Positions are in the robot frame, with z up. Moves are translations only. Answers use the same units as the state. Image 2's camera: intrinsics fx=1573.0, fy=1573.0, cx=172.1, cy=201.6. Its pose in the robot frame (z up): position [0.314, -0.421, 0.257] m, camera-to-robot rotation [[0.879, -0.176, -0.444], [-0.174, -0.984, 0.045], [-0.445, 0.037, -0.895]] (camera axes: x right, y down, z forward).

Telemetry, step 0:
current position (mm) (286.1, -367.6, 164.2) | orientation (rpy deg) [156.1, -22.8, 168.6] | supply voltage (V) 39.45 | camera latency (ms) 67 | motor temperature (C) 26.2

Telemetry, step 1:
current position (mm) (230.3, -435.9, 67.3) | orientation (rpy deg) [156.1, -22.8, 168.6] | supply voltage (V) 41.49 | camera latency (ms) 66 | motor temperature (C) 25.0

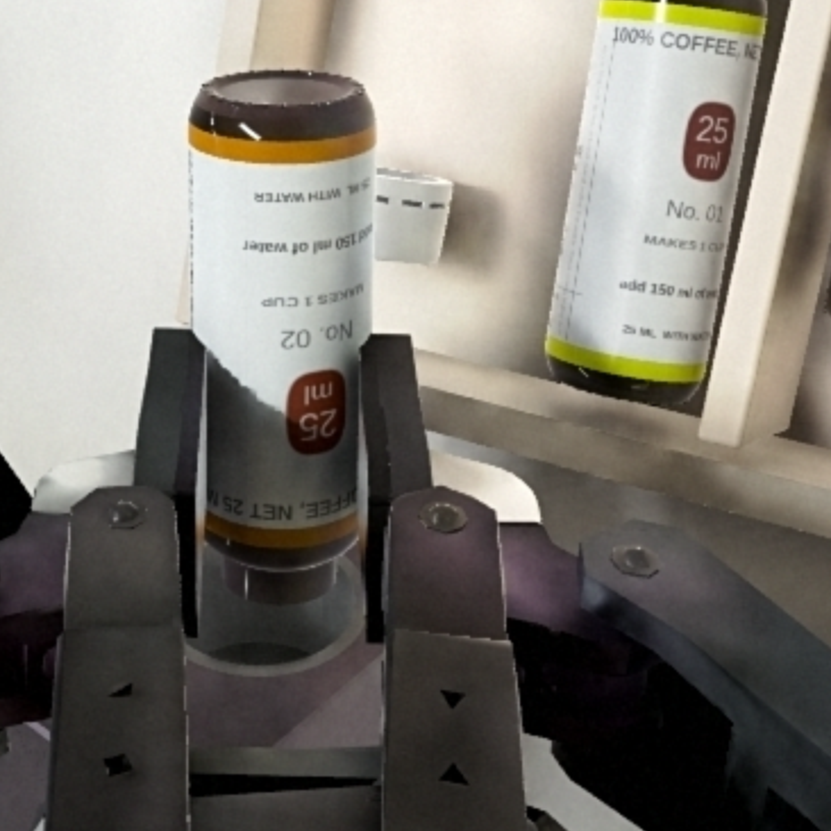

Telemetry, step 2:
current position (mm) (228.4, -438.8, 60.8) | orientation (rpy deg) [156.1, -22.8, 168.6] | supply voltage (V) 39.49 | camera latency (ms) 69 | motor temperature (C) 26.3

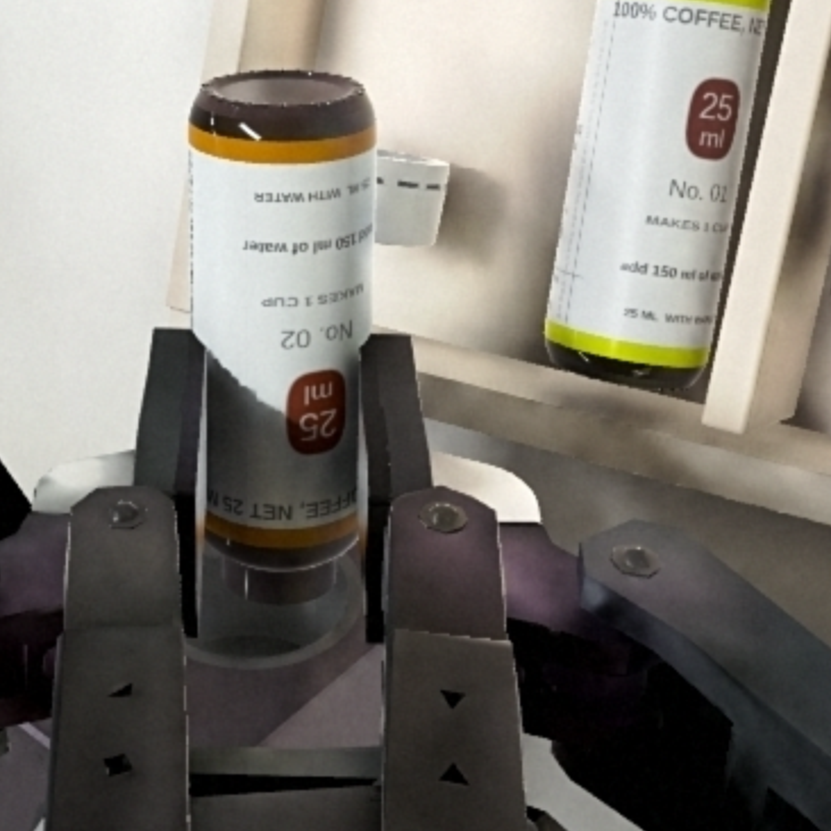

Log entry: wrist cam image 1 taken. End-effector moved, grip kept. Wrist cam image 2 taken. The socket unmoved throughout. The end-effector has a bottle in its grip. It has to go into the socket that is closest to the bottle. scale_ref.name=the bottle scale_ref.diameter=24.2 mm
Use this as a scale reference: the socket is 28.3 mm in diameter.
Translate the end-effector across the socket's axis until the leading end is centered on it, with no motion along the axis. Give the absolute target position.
(224.0, -437.2, 60.9)
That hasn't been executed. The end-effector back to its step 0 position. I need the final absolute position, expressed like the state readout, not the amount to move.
(286.1, -367.6, 164.2)
